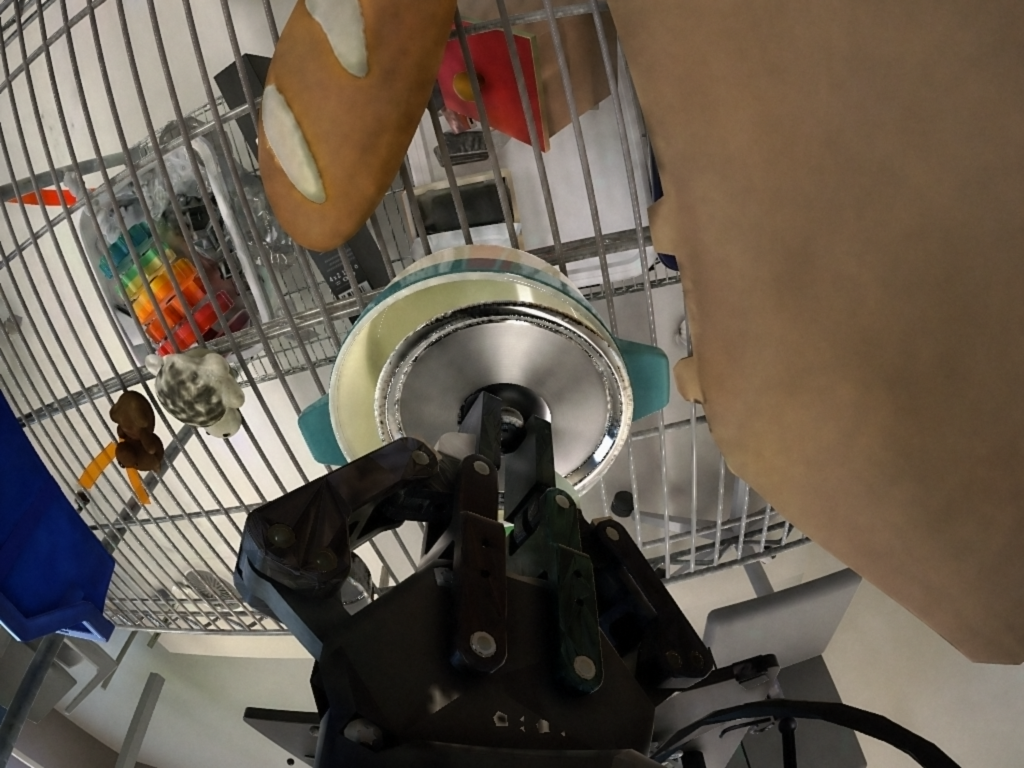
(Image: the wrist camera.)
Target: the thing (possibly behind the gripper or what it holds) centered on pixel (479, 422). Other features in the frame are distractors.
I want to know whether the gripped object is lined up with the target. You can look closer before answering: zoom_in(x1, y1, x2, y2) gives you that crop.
zoom_in(130, 70, 710, 650)
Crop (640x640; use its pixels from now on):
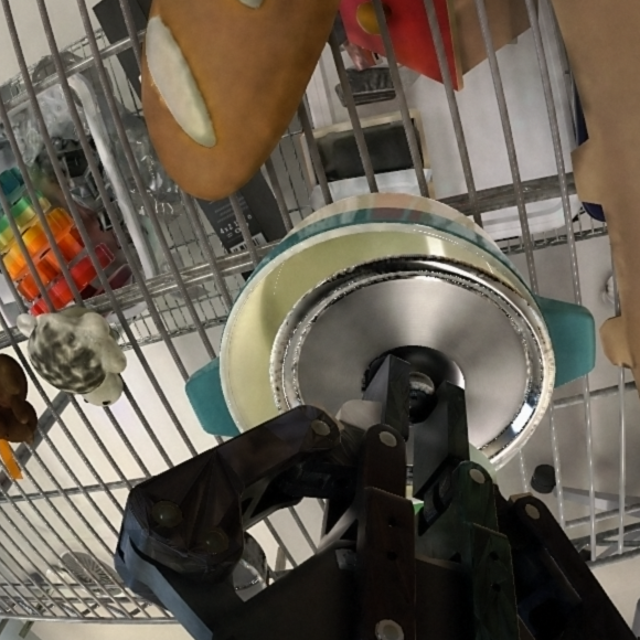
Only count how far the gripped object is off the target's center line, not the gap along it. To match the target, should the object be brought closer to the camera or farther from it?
Farther
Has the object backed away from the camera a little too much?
No
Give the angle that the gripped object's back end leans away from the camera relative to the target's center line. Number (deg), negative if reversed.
3
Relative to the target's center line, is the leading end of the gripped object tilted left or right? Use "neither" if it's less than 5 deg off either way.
neither
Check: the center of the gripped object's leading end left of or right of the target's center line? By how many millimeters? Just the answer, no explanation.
9.7 mm right
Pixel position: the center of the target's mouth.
(385, 388)
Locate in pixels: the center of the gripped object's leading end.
(412, 381)
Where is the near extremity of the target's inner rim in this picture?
(383, 230)
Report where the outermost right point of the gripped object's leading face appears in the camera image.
(533, 381)
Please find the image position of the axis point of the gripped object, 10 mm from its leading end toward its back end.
(412, 399)
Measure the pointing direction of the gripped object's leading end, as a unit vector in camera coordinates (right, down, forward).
[-0.02, -0.55, 0.84]
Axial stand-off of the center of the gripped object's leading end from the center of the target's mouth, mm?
7.1 mm
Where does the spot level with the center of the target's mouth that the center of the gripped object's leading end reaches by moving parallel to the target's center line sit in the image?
(412, 370)
